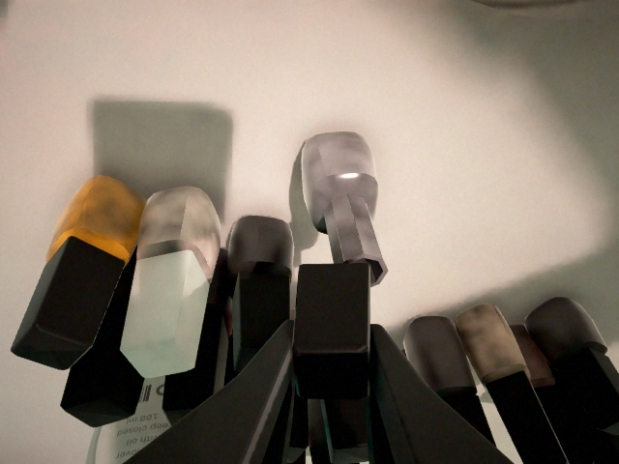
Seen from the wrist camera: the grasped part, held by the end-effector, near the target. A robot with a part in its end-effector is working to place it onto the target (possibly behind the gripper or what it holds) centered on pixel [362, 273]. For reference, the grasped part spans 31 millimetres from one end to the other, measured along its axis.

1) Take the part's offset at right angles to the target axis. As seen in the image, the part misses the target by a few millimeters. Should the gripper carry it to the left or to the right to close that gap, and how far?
To the right, 8.6 mm

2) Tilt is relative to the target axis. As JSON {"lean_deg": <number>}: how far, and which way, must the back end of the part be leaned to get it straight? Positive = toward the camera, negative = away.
{"lean_deg": -14}

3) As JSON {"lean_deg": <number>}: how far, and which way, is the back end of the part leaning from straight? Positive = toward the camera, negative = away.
{"lean_deg": 14}

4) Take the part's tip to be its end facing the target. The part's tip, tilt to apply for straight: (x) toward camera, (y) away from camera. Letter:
x

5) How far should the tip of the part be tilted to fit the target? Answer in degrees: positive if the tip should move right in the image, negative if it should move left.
-7°

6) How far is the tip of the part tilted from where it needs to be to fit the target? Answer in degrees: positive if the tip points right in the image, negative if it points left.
+7°

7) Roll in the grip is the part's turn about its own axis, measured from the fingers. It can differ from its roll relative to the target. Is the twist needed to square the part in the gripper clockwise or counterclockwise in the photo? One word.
clockwise

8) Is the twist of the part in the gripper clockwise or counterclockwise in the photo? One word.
counterclockwise

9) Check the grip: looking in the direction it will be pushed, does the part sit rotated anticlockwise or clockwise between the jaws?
It sits rotated anticlockwise between the jaws.

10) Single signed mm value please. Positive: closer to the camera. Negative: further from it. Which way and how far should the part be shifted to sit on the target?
1.2

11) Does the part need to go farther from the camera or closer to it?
Closer to the camera, by 1.2 mm.

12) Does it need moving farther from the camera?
No.
